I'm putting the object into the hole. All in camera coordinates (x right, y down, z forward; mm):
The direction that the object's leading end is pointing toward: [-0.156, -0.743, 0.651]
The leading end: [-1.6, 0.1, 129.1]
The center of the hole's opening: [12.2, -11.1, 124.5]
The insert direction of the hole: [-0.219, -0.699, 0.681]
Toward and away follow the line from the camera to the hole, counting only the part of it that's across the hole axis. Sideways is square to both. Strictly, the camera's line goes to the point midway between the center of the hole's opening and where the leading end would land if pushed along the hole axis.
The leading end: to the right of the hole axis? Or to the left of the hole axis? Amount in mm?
Left, 17.1 mm

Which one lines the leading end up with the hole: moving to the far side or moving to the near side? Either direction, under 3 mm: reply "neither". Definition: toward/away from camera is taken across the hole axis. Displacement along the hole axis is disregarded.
Near side

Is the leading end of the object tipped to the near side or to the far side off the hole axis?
Near side

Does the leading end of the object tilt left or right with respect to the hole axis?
Right
